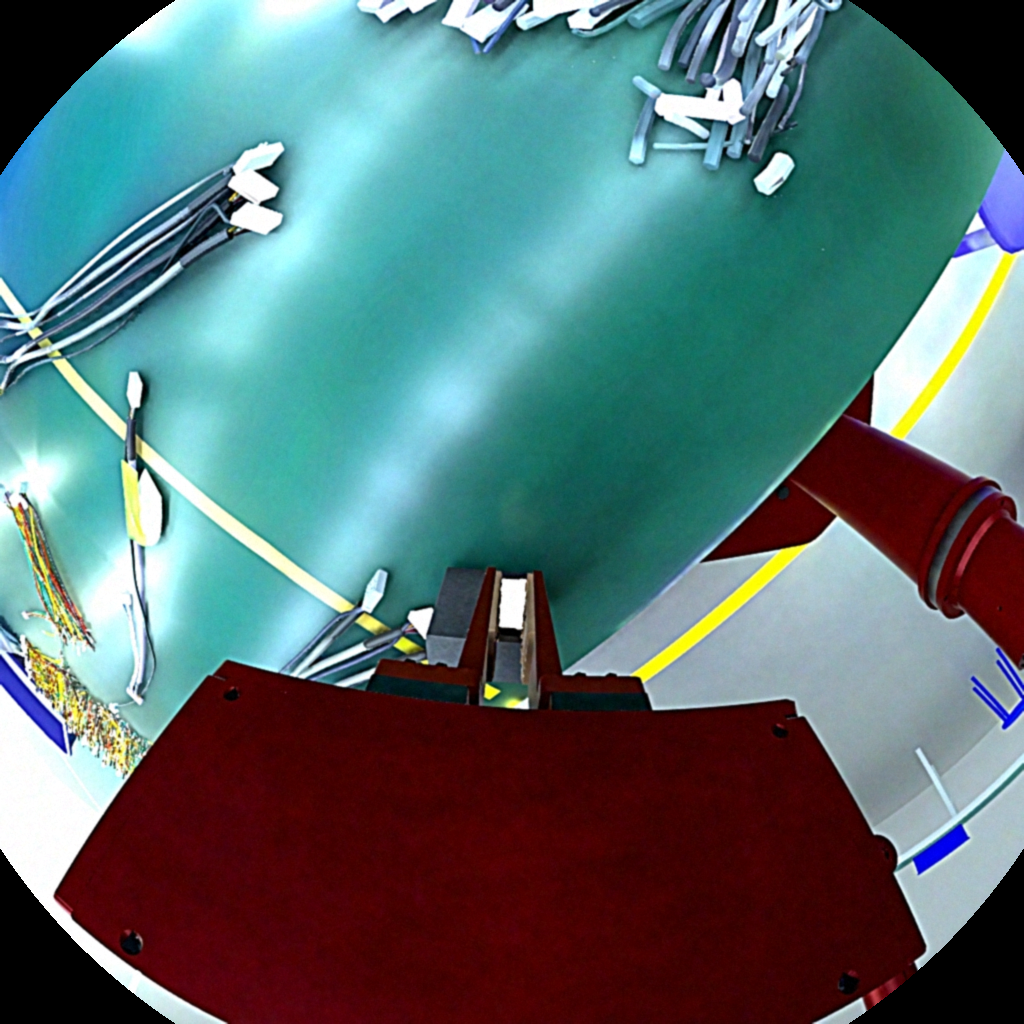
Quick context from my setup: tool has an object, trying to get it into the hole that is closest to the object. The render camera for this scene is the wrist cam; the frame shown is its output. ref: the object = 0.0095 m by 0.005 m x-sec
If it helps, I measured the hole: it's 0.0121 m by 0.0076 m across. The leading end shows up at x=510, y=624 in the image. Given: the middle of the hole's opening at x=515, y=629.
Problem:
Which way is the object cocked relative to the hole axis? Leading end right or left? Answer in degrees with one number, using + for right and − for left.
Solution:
0
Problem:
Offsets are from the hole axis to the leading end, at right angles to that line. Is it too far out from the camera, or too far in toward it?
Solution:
Too far out from the camera, 2 mm.
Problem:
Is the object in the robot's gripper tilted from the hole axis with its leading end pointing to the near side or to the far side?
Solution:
near side
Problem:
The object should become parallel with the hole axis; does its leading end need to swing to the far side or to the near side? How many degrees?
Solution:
far side, 4°
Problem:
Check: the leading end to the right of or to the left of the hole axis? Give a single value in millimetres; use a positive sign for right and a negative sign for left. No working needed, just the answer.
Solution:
-2
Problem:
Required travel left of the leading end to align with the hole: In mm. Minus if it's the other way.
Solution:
-2
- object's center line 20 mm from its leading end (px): x=513, y=582
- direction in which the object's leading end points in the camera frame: [-0.07, 0.93, 0.36]
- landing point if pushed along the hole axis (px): x=510, y=626
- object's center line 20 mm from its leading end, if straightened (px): x=513, y=585
